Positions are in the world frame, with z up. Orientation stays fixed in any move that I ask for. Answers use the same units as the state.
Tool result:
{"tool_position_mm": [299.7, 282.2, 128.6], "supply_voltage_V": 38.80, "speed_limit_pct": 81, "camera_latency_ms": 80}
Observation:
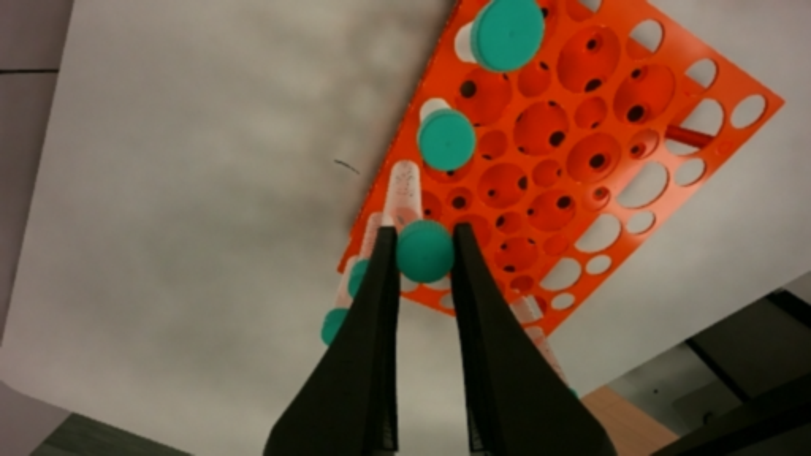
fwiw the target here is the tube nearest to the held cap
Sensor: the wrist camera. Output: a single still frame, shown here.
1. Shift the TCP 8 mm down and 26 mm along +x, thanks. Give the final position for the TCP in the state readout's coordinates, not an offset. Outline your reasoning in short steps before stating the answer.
Now at [299.7, 282.2, 128.6]
Move by [26.0, 0.0, -8.0]
x: 299.7 + 26.0 = 325.7
y: 282.2 + 0.0 = 282.2
z: 128.6 - 8.0 = 120.6
Final answer: [325.7, 282.2, 120.6]
